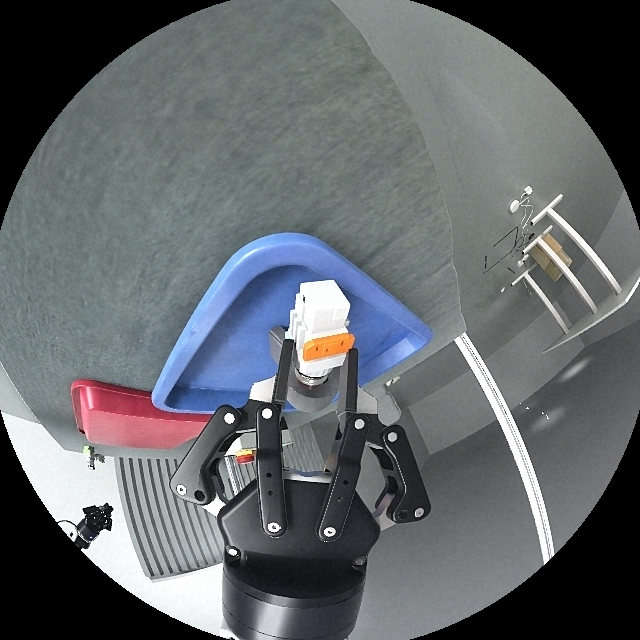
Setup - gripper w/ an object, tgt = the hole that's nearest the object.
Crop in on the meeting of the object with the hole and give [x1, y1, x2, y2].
[230, 250, 400, 420]
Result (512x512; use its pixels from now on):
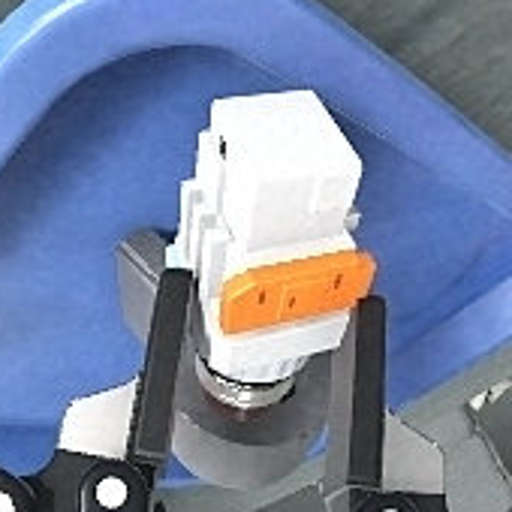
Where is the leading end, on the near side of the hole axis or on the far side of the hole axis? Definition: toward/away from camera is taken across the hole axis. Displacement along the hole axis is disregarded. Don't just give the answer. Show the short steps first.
Leading end at [241, 386], hole at [255, 355]
Gap along the axis ≈ 1.7 mm
Pushed straight in, it lands at [241, 388]
Its miss has a component of 36.0 px to the near side
Scale that way ≈ 3.54 px/mm
Offset = 36.0 / 3.54 = 10.2 mm
So: Near side
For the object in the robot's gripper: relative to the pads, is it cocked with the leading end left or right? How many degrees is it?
Right, 1°
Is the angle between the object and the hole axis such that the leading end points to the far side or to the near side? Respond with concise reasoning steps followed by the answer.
If it were straight, the object would be seen about 22° from end-on
It's seen about 31° from end-on
Its tail end leans 31 - 22 = 9° to the far side, so its leading end points to the near side
So: Near side
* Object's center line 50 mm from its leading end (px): [267, 255]
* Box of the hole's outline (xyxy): [199, 305, 311, 407]
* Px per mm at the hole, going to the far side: 3.5
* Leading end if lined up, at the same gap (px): [256, 352]
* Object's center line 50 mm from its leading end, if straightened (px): [265, 288]
